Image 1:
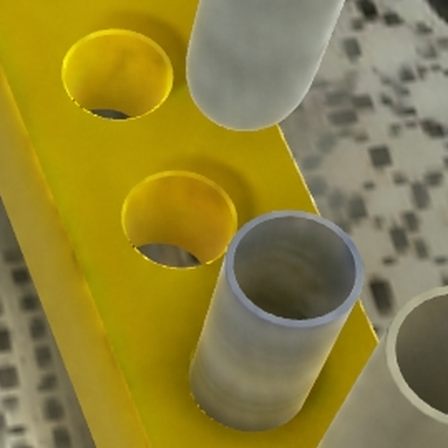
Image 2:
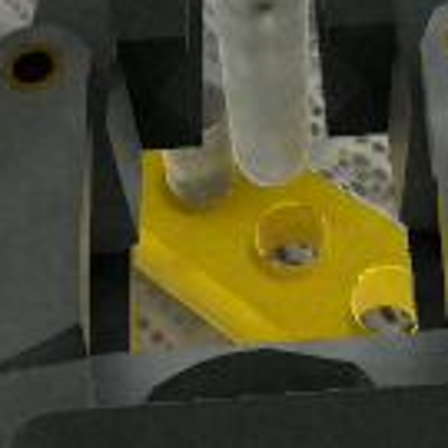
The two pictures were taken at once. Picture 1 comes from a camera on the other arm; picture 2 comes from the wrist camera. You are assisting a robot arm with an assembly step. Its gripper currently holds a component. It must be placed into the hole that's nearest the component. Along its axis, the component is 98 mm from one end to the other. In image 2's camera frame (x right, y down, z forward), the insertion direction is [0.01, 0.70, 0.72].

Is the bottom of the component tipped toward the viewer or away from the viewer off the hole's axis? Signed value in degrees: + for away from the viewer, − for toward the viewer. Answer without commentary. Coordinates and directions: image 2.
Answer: 1

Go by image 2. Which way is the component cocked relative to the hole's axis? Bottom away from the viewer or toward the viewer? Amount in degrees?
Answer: away, 1°

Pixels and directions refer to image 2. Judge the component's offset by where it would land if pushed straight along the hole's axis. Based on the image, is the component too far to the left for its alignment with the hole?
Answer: Yes

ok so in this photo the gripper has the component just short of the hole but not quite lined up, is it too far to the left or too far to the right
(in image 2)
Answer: too far to the left
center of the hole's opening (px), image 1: x=179, y=219
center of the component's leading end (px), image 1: x=240, y=95
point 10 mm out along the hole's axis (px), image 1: x=191, y=176
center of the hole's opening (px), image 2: x=291, y=233
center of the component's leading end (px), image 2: x=272, y=162
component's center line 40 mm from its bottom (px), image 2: x=263, y=36
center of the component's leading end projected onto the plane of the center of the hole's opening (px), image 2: x=277, y=234
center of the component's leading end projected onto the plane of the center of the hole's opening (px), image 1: x=199, y=228

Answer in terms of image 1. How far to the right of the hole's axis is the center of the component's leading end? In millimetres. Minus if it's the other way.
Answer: 3.2

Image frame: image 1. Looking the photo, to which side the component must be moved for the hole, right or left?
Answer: Left
